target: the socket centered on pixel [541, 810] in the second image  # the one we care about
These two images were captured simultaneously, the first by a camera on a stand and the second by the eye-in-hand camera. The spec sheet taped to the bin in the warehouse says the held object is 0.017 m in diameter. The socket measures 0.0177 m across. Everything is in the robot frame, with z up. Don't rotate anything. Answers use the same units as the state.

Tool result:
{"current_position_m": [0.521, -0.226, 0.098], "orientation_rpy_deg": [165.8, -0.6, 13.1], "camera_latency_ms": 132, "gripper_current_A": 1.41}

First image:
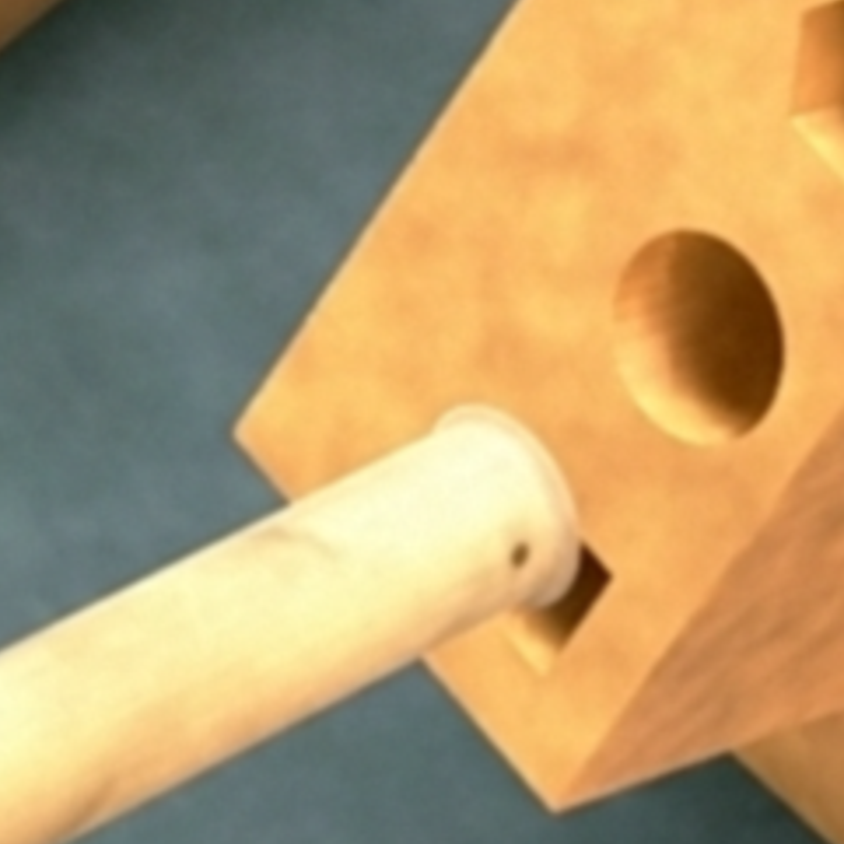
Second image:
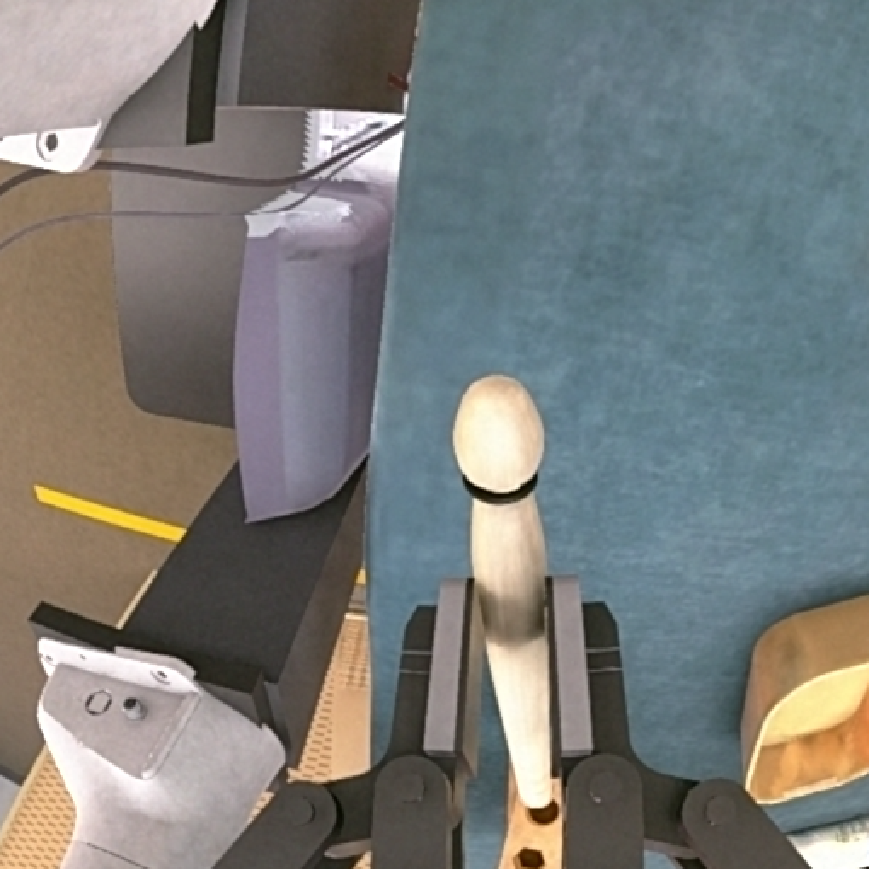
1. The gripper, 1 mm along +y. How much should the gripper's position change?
[0.000, 0.001, 0.000]
